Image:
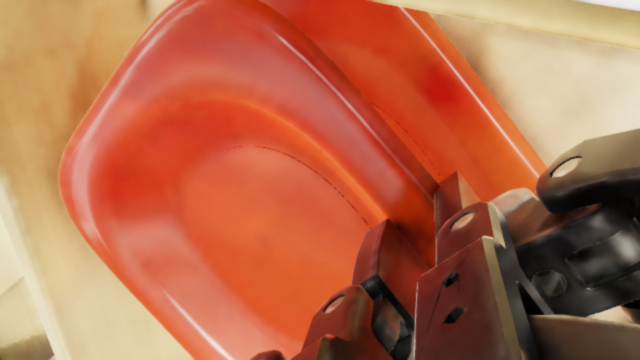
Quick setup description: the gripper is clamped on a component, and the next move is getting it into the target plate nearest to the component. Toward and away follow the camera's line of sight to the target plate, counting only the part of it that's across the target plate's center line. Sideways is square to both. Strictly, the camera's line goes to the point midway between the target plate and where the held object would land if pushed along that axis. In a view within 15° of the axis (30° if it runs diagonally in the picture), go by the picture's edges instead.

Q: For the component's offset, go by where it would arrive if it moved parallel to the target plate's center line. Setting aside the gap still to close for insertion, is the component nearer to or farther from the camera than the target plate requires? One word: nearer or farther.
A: nearer
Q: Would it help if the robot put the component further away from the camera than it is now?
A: Yes
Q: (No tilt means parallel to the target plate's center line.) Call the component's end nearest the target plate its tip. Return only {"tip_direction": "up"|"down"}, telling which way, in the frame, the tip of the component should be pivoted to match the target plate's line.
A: {"tip_direction": "down"}
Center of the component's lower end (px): (284, 251)
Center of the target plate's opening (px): (335, 209)
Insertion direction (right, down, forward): [0.54, -0.48, 0.69]
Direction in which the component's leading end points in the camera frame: [0.49, -0.54, 0.69]
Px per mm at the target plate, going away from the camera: 1.8
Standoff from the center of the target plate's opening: 39.2 mm
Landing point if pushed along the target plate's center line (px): (345, 193)
